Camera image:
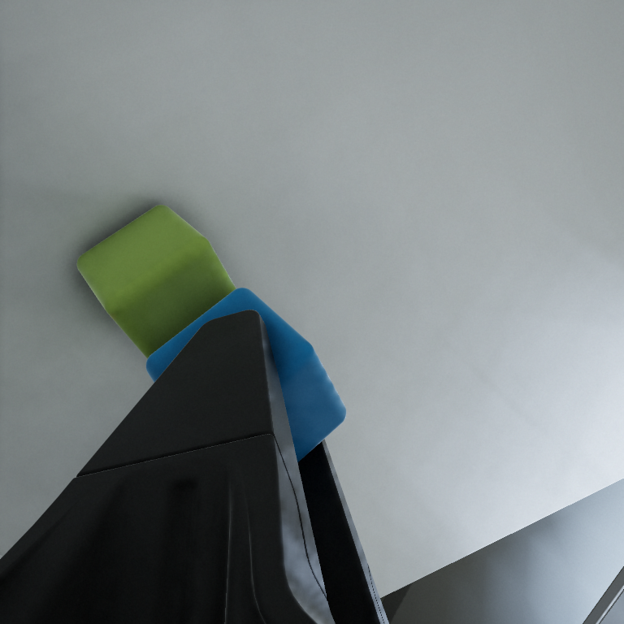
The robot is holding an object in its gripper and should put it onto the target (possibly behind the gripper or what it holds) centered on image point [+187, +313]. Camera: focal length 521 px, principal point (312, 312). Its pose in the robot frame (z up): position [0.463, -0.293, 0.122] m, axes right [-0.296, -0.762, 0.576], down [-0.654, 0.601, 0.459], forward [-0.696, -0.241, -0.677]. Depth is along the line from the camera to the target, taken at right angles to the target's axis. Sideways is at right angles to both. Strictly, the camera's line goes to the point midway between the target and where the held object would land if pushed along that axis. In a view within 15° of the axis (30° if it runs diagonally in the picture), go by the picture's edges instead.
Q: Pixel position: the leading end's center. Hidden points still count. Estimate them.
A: (219, 354)
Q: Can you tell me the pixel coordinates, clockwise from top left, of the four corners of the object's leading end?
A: (138, 358), (240, 279), (284, 351), (200, 421)
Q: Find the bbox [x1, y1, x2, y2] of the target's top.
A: [107, 239, 252, 380]
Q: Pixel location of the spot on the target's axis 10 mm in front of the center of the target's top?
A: (206, 335)
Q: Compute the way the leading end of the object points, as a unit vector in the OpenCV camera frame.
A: [-0.57, -0.47, 0.67]
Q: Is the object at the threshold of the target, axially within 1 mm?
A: No
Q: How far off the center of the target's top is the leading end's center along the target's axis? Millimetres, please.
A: 11.2 mm
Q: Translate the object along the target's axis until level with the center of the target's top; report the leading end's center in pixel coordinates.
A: (197, 330)
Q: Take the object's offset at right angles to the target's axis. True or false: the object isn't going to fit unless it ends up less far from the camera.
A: True
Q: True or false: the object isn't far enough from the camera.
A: False
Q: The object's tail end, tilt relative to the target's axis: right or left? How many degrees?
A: 0°
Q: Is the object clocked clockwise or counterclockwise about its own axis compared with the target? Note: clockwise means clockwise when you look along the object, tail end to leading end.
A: Counterclockwise
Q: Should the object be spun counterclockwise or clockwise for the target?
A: Clockwise
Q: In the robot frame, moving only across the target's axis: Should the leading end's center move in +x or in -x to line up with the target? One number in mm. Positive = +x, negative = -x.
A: +5.5
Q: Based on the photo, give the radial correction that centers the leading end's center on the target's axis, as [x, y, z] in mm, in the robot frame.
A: [5.5, -0.3, 0.0]
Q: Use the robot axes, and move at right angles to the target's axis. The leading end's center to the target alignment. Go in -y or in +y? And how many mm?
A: -y, 0.3 mm
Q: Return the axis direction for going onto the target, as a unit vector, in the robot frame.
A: [0.00, 0.00, -1.00]
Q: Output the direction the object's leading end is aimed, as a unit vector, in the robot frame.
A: [0.01, -0.01, -1.00]
